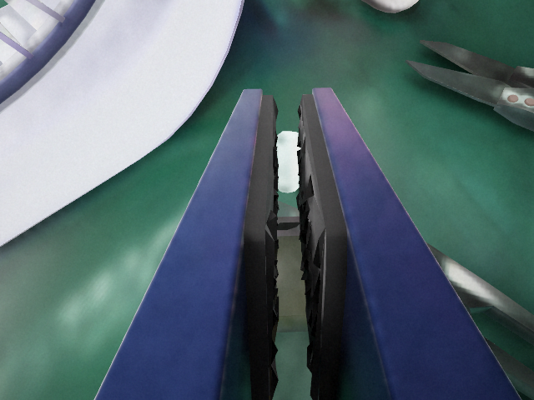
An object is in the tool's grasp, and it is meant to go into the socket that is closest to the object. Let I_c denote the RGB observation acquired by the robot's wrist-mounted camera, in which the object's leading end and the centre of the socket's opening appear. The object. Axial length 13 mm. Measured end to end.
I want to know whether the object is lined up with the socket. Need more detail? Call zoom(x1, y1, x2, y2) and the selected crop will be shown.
zoom(210, 100, 390, 280)
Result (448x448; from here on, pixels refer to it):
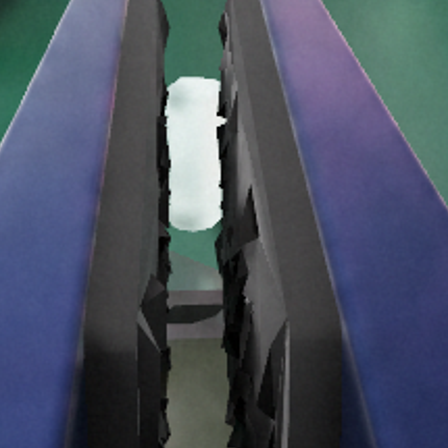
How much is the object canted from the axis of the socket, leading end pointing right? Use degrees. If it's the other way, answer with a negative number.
0
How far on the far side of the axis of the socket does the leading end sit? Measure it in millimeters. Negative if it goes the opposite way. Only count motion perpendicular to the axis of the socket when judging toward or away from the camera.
-1.8
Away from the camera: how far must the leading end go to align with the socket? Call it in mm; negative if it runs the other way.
1.8
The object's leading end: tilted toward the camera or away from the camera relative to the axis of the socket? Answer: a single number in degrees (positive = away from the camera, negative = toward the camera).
1
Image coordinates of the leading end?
[197, 226]
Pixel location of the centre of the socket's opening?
[195, 314]
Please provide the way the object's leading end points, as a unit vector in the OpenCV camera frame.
[0.02, 0.88, 0.47]
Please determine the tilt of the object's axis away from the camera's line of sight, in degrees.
63 degrees
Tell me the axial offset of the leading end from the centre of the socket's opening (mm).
9.6 mm
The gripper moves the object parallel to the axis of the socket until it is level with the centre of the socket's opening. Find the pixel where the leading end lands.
[197, 324]
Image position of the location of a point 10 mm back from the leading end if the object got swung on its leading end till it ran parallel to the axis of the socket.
[196, 115]
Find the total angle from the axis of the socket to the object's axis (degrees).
1 degree
